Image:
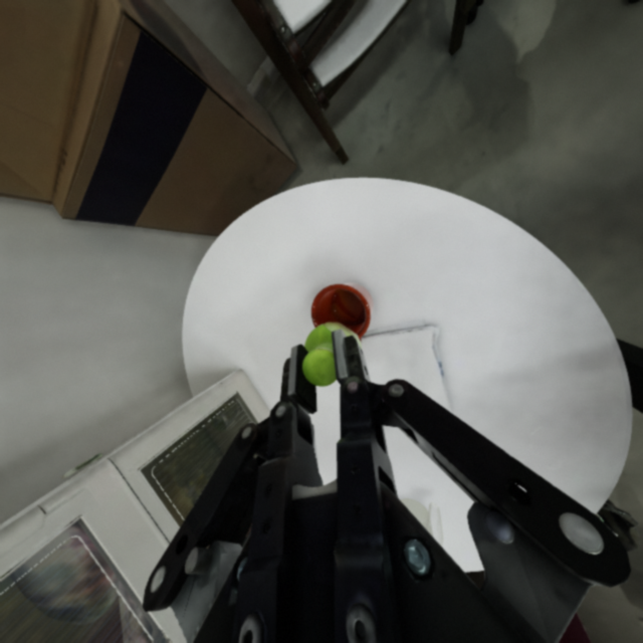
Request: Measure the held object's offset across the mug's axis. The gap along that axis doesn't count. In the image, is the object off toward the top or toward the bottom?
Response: Bottom

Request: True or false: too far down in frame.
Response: True

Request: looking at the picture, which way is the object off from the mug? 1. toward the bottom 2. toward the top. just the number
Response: 1

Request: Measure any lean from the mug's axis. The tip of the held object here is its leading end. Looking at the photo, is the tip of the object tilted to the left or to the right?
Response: To the left.

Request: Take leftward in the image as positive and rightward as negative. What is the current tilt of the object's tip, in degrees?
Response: 9°

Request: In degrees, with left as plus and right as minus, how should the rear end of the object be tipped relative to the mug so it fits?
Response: +9°

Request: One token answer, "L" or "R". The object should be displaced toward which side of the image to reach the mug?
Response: L

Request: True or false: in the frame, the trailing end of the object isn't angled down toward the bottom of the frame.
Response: True
